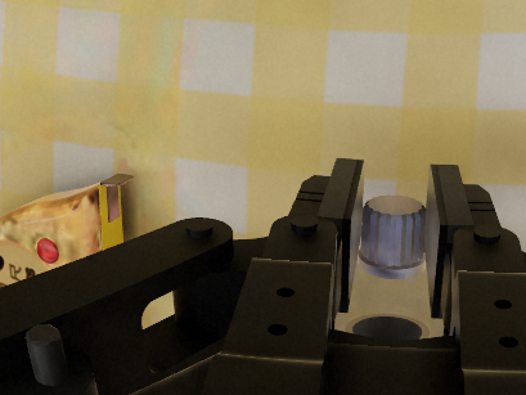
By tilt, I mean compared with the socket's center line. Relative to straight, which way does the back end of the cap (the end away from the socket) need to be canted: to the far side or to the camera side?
Far side

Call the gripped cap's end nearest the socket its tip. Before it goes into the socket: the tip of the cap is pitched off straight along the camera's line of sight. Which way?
Away from the lens

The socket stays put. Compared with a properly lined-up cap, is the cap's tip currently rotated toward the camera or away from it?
The tip is rotated 6.2° away from the camera.
